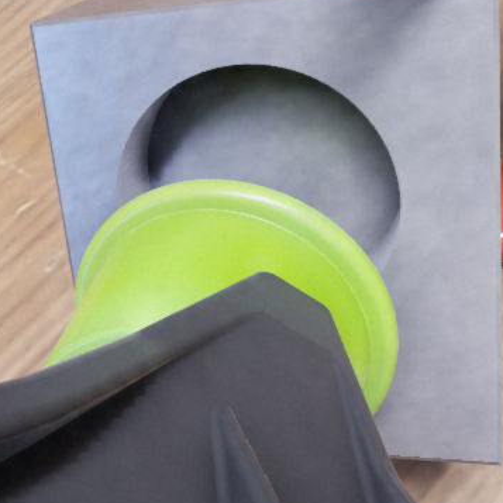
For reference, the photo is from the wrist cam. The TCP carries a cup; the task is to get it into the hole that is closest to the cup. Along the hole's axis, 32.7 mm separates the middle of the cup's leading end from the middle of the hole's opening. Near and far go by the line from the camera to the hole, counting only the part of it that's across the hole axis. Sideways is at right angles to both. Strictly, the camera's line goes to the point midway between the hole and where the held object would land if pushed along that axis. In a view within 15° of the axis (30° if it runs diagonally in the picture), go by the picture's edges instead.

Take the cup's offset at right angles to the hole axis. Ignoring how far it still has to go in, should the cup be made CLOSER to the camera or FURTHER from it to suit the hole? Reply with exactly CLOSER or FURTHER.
CLOSER

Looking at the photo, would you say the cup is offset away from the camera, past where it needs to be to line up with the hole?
Yes

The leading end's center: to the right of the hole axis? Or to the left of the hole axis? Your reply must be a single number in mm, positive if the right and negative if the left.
6.0

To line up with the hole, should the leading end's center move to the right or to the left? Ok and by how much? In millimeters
Left, 6.0 mm

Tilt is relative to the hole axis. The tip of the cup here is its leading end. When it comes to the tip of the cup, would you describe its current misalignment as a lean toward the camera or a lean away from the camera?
Toward

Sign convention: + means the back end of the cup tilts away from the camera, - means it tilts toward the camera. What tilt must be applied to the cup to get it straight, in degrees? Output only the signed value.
-7
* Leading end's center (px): (229, 324)
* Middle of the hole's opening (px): (251, 205)
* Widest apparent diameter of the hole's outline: 287 px
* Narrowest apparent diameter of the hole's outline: 263 px
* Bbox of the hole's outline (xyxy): [116, 64, 400, 332]
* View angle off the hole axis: 22°
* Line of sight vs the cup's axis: 36°
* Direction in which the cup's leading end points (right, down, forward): [0.37, -0.46, 0.81]
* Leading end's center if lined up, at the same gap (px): (211, 275)
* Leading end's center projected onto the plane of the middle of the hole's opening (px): (266, 247)
